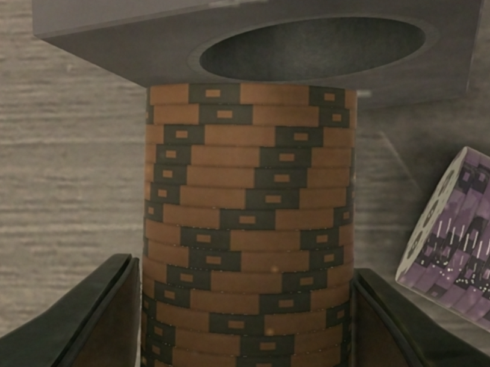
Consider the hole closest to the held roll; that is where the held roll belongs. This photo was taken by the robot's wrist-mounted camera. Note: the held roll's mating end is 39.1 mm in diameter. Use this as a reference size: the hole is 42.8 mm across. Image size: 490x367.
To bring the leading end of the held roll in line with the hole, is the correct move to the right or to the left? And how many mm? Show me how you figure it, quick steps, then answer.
Leading end at (251, 91), hole at (310, 54)
Gap along the axis ≈ 6.9 mm
Pushed straight in, it lands at (248, 55)
Its miss has a component of 62.2 px to the left
Scale that way ≈ 5.28 px/mm
Offset = 62.2 / 5.28 = 11.8 mm
So: 11.8 mm right
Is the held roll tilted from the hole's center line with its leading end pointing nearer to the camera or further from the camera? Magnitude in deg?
8 degrees nearer
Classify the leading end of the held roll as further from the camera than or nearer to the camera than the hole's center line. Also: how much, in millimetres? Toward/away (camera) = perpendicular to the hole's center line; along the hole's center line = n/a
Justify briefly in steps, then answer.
Leading end at (251, 91), hole at (310, 54)
Gap along the axis ≈ 6.9 mm
Pushed straight in, it lands at (248, 55)
Its miss has a component of 4.4 px nearer to the camera
Scale that way ≈ 1.39 px/mm
Offset = 4.4 / 1.39 = 3.2 mm
So: 3.2 mm nearer
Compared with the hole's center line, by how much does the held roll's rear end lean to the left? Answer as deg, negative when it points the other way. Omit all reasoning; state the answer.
6
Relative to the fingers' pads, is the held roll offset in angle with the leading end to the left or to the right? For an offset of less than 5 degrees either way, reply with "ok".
ok
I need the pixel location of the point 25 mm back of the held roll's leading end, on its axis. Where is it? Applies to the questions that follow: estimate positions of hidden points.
(247, 224)
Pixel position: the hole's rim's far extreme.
(308, 79)
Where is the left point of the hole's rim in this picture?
(200, 64)
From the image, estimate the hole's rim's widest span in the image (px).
228
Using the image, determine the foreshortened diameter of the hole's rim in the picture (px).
60
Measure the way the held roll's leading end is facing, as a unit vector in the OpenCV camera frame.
[0.02, -1.00, 0.00]
